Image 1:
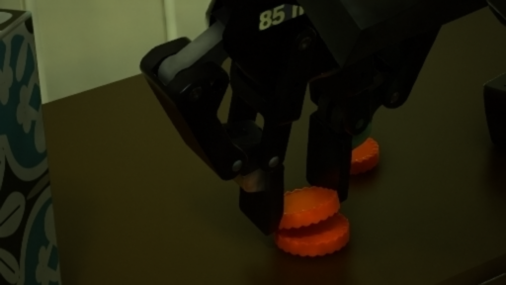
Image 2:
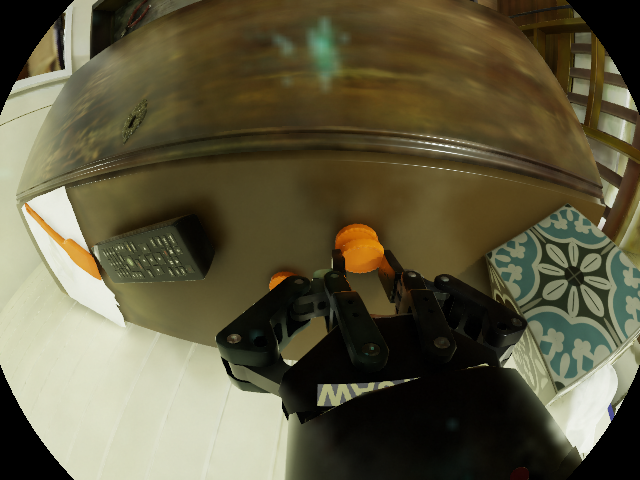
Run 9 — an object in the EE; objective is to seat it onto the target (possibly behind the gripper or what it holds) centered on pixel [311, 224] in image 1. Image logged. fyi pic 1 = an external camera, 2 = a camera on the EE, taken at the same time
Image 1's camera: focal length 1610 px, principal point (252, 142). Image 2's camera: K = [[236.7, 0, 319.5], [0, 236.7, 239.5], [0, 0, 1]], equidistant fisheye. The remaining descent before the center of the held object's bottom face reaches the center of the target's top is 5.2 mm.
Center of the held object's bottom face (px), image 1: (303, 214)
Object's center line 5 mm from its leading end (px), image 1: (300, 203)
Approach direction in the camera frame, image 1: [0.04, 0.90, 0.44]
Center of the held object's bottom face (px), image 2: (361, 253)
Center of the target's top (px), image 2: (357, 247)
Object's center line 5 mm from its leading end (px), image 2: (362, 258)
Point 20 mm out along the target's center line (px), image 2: (358, 264)
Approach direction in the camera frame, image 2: [0.09, -0.56, 0.82]
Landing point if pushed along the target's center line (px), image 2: (361, 248)
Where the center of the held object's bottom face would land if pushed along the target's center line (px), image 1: (303, 225)
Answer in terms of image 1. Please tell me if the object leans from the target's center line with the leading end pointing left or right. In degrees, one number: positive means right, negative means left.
11
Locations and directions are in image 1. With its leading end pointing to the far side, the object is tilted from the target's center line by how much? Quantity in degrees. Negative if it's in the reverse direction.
-9
